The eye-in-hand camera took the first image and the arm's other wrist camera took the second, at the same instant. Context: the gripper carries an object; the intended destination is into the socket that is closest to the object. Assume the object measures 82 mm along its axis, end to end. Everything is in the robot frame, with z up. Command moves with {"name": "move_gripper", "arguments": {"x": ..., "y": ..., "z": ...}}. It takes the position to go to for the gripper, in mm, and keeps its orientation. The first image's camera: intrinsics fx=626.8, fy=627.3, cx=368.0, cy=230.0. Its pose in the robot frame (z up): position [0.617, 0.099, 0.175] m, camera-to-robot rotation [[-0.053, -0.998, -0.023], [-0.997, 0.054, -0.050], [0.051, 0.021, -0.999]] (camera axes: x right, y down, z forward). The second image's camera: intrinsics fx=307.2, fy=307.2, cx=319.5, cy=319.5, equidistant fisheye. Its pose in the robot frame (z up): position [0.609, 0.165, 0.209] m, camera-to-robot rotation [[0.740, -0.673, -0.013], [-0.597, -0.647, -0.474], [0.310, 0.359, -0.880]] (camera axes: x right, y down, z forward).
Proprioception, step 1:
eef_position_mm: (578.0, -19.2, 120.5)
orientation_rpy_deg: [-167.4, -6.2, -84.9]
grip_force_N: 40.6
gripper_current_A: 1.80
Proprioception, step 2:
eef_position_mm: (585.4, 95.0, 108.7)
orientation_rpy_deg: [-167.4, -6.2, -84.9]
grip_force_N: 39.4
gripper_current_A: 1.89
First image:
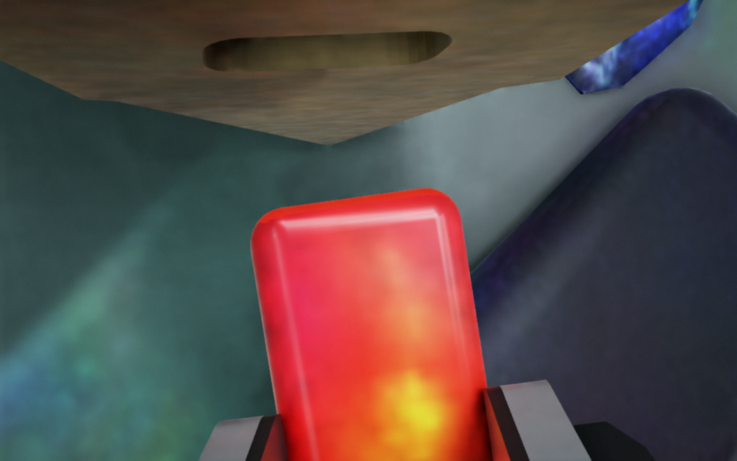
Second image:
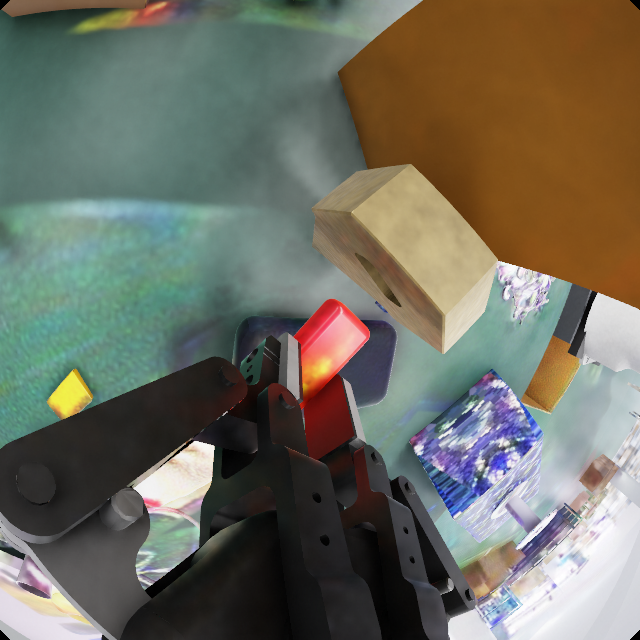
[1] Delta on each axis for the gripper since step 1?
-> (7.4, 114.2, -11.8)
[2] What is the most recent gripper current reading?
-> 1.89 A
